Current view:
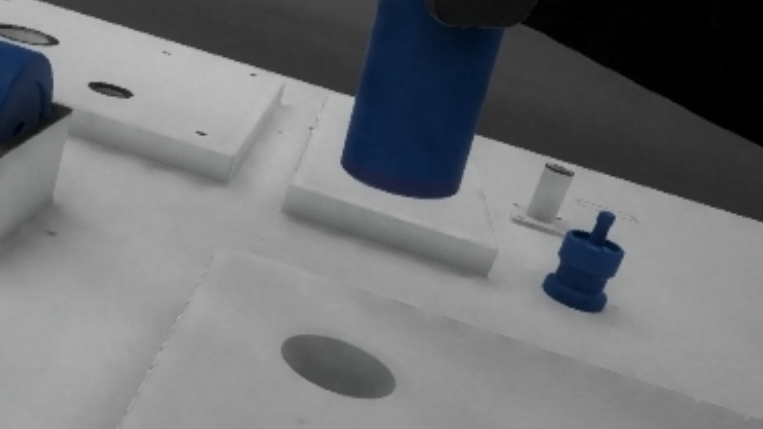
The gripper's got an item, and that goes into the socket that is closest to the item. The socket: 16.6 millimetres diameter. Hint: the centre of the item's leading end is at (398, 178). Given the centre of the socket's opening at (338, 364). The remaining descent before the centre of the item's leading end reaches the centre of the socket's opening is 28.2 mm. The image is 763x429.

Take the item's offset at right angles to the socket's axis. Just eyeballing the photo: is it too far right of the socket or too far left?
It's too far left.
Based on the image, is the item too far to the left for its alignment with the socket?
Yes
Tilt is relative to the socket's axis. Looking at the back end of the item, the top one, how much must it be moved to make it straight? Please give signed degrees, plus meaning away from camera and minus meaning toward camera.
+2°
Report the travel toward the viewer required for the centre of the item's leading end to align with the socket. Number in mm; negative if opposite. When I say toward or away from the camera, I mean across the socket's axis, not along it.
1
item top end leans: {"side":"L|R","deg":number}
{"side":"L","deg":4}
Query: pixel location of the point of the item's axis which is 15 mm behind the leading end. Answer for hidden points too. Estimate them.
(427, 69)
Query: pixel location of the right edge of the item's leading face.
(458, 193)
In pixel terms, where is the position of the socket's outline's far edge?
(346, 341)
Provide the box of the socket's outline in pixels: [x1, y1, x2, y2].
[282, 334, 395, 397]
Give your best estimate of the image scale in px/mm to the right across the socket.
7.1
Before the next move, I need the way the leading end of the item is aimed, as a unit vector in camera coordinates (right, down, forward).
[-0.18, 0.92, 0.36]
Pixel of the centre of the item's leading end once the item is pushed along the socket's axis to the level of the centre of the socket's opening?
(333, 358)
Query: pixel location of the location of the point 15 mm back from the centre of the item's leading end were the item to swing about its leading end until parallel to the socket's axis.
(436, 71)
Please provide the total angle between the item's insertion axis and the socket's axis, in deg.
5
